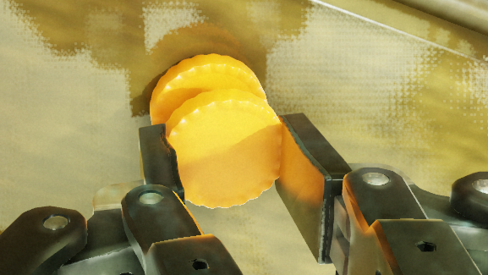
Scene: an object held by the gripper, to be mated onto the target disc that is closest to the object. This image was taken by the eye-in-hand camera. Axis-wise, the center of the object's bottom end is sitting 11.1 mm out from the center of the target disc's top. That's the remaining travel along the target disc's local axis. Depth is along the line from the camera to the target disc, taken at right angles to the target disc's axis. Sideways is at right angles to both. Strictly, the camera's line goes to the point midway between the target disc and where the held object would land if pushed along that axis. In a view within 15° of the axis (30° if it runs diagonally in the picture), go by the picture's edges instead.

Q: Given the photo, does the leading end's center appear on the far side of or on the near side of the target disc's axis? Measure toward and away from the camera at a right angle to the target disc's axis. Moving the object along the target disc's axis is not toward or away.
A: Far side
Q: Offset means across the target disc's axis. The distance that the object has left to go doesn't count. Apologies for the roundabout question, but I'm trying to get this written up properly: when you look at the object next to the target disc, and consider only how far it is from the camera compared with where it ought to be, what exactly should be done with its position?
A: Move it closer to the camera
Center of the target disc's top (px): (210, 117)
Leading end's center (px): (219, 143)
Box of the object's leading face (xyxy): [158, 87, 280, 193]
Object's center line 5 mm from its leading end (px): (223, 153)
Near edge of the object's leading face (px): (202, 92)
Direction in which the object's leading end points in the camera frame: [-0.05, -0.49, 0.87]
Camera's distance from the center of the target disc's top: 18.4 cm
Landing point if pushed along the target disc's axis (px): (212, 122)
